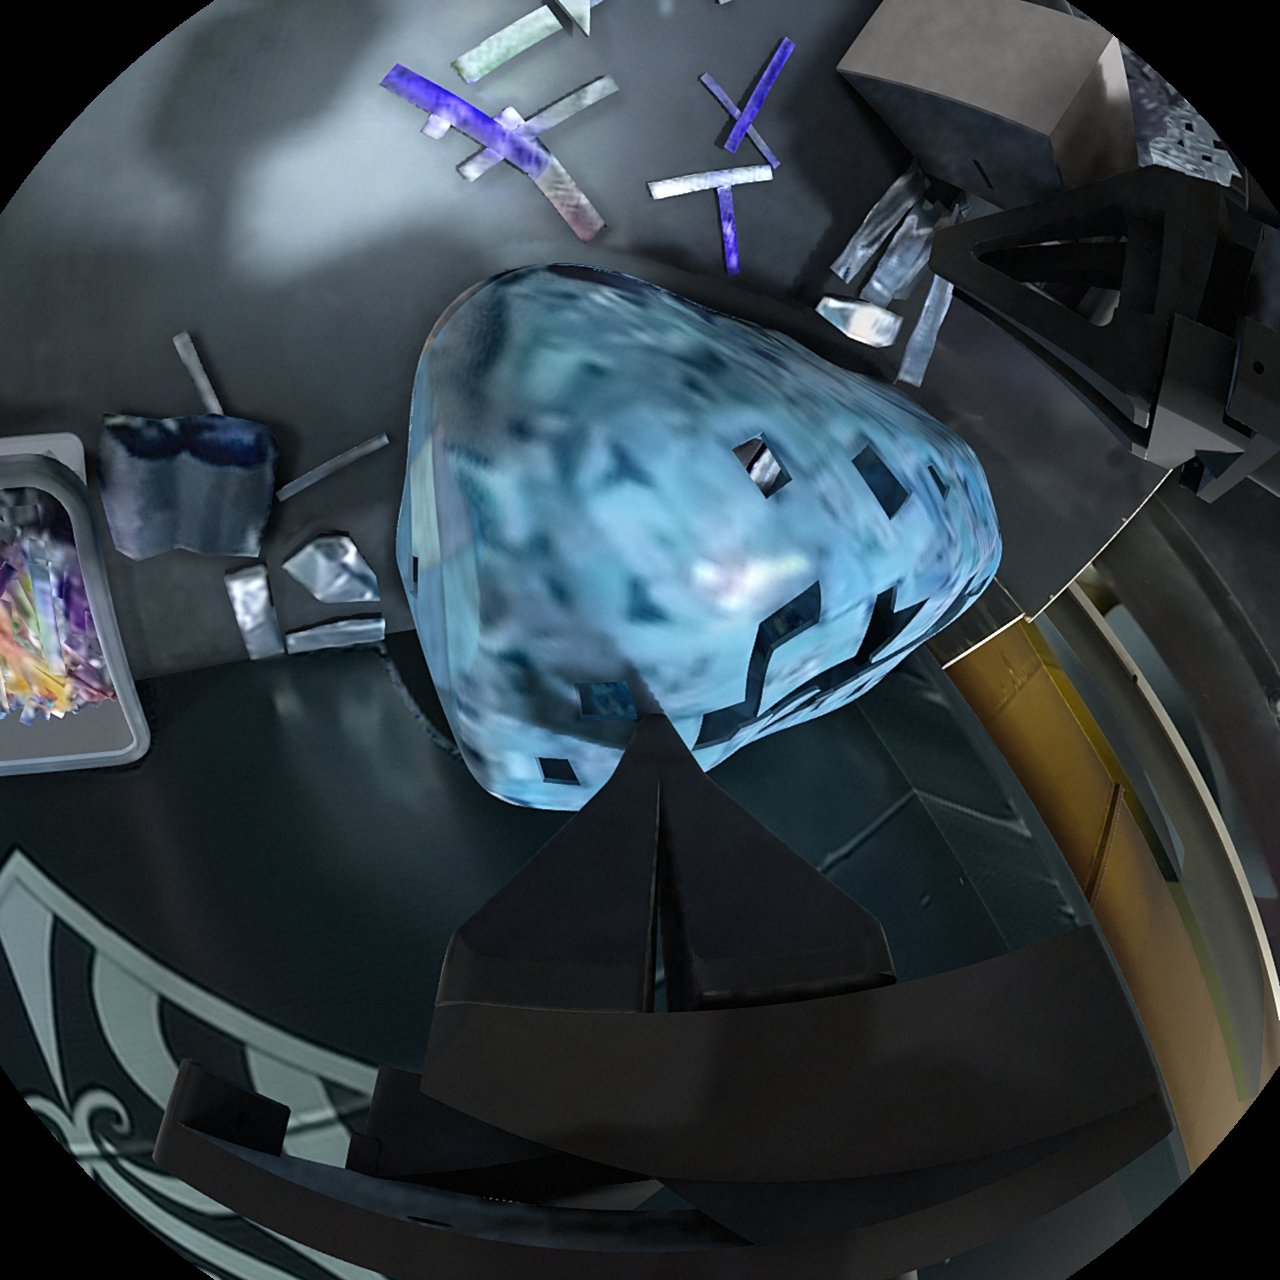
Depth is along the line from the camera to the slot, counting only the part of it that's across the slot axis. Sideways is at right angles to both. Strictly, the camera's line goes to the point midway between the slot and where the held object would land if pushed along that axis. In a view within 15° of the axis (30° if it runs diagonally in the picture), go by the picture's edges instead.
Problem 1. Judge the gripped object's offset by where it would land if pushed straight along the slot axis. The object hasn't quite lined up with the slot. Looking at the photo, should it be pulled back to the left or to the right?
It should be pulled back to the left.

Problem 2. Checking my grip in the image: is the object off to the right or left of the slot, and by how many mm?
Right, 2 mm

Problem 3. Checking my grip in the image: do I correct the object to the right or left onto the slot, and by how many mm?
Left, 2 mm

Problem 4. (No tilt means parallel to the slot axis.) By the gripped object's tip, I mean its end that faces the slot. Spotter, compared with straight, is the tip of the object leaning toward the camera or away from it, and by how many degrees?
Away from the camera, 9°

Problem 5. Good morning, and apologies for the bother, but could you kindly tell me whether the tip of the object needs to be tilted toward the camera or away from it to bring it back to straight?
Toward

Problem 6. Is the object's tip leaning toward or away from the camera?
It's leaning away from the camera.

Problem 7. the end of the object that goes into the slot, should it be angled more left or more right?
right

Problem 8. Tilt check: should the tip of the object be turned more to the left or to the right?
right

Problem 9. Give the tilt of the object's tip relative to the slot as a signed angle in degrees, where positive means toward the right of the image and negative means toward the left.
-14°
